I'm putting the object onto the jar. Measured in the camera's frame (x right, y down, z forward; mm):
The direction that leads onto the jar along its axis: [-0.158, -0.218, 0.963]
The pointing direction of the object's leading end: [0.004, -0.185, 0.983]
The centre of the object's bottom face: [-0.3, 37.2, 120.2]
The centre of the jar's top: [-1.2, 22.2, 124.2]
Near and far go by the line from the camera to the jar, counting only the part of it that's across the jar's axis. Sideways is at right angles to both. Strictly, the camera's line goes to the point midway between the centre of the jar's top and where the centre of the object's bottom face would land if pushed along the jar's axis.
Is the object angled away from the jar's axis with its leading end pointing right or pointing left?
right
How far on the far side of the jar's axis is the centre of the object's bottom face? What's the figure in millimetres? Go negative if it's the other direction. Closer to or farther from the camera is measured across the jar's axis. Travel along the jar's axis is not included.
+13.1
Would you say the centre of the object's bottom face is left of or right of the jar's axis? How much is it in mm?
4.3 mm left
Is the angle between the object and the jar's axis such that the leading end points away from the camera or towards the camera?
away
